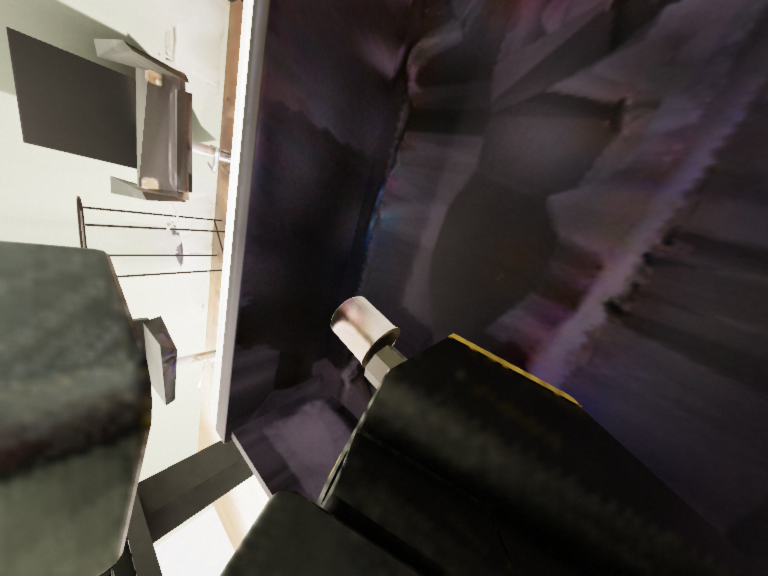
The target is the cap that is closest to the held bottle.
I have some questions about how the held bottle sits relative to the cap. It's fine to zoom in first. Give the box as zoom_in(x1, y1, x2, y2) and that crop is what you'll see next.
zoom_in(340, 300, 440, 400)
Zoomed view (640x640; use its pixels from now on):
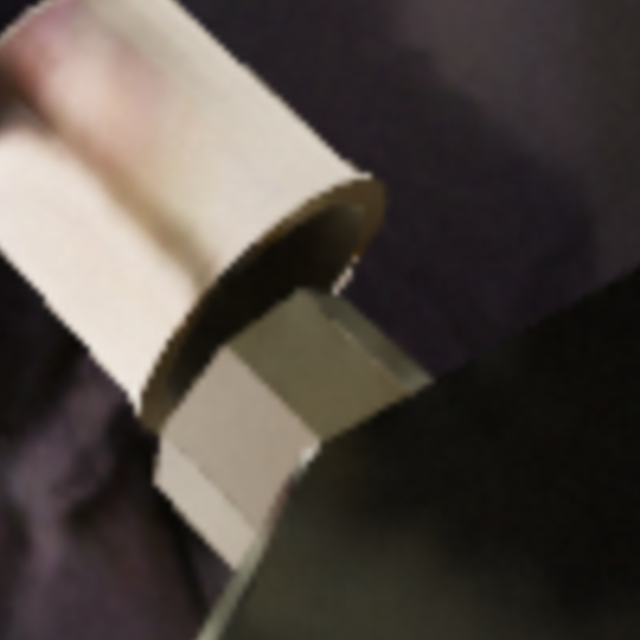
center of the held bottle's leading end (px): x=249, y=386
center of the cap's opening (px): x=268, y=305
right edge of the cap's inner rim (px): x=362, y=209
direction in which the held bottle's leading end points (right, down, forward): [-0.68, -0.52, 0.51]
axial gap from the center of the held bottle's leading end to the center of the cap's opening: 4 mm
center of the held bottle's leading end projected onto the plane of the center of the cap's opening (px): x=214, y=349
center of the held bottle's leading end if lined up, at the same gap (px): x=302, y=340
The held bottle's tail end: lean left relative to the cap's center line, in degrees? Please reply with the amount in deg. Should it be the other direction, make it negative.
-2.0
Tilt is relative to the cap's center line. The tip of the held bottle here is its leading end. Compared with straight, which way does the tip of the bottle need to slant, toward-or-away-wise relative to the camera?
Toward the camera
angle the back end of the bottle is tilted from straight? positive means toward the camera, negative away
+4.7°
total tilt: 5.1°
